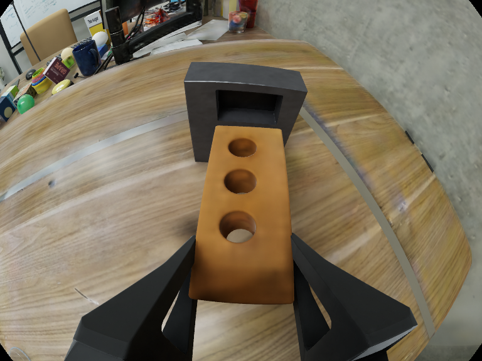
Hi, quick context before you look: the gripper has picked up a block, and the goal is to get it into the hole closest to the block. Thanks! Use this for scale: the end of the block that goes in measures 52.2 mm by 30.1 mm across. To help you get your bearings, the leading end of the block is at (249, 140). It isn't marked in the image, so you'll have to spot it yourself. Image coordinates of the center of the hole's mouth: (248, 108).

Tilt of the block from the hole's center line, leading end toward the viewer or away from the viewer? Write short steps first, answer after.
Leading end at (249, 140)
50 mm back along its center line: (246, 194)
If it were straight, that would be at (250, 197)
The difference has a component of 2.9 px toward the viewer
At about 0.63 px/mm, that's 2.9 / 0.63 = 4.6 mm
Its tail end leans asin(4.6 / 50) = 5° that way, so its leading end points away from the viewer
Answer: away

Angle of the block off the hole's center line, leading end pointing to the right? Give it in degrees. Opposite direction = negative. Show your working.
Leading end at (249, 140)
50 mm back along its center line: (246, 194)
If it were straight, that would be at (250, 197)
The difference has a component of 4.1 px to the left
At about 1.51 px/mm, that's 4.1 / 1.51 = 2.7 mm
Its tail end leans asin(2.7 / 50) = 3° that way, so its leading end points to the right
Answer: 3

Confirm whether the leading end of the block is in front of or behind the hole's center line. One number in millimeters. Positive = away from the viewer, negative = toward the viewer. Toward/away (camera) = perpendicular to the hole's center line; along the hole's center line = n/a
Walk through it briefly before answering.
Leading end at (249, 140), hole at (248, 108)
Gap along the axis ≈ 29.5 mm
Pushed straight in, it lands at (248, 115)
Its miss has a component of 7.5 px away from the viewer
Scale that way ≈ 0.84 px/mm
Offset = 7.5 / 0.84 = 8.9 mm
Answer: 8.9

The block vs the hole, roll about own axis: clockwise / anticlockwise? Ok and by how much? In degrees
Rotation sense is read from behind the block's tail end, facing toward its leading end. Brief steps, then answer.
Across its leading end, its midline runs from (217, 138) to (280, 142)
Matched to the hole, that would run from (217, 136) to (280, 144)
So it's rolled about 5° anticlockwise
Answer: anticlockwise, 5 degrees
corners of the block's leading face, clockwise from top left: (216, 124), (283, 128), (277, 154), (218, 151)
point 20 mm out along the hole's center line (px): (249, 124)
